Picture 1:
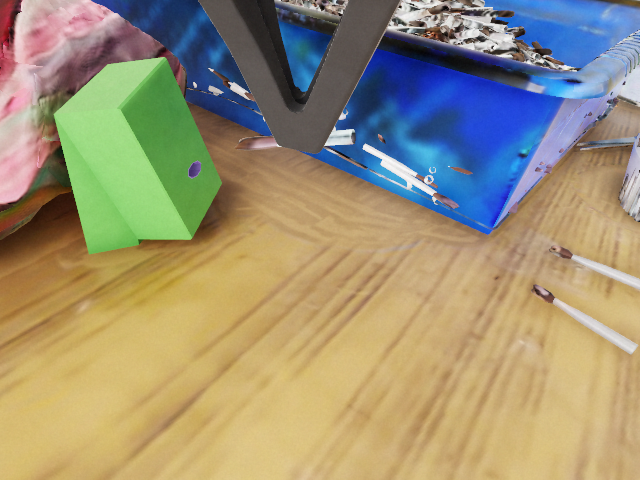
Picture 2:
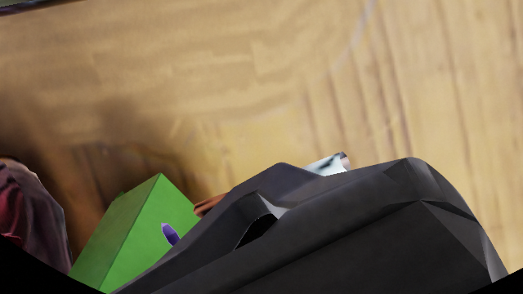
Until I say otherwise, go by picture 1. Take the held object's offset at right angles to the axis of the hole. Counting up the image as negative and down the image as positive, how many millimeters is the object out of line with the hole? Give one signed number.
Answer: -7.9 mm
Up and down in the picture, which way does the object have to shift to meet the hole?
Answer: Down
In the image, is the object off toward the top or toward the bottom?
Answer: Top
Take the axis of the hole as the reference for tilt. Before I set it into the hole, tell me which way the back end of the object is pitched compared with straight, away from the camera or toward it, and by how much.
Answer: Toward the camera by 5°
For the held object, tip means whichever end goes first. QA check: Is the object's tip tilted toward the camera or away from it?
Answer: The tip is tilted 5° away from the camera.
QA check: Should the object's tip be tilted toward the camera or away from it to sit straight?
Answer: The tip should be tilted 5° toward the camera.
